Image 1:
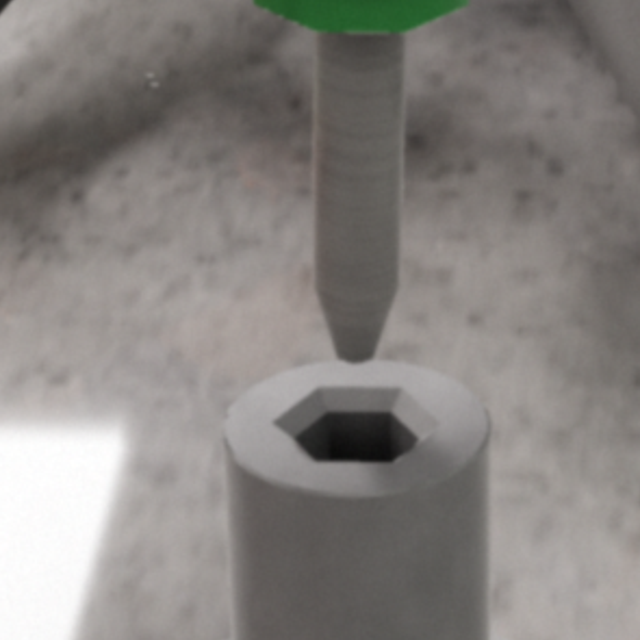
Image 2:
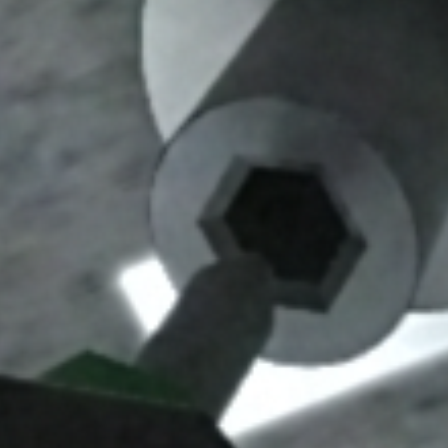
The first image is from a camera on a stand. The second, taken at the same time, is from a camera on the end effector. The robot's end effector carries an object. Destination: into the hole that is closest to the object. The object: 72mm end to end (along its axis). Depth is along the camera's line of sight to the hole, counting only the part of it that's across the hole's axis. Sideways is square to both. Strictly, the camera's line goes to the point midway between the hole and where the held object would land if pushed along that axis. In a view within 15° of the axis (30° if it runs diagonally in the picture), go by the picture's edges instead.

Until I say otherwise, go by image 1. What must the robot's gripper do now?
It's lined up and straight, so push it straight in.
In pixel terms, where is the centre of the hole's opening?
[355, 423]
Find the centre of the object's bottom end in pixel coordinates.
[355, 356]
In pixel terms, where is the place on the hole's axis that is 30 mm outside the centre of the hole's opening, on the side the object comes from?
[348, 85]
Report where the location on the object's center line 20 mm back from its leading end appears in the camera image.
[358, 132]
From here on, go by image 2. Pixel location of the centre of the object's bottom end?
[253, 270]
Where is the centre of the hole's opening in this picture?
[281, 233]
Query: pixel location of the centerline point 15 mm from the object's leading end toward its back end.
[196, 361]
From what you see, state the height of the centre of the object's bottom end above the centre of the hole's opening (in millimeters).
6
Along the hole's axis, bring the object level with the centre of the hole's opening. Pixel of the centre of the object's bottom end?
[273, 236]
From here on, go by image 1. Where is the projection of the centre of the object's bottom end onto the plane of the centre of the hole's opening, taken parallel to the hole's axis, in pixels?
[356, 419]
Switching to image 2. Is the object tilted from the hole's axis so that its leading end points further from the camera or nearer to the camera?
further
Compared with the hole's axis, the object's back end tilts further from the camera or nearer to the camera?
nearer
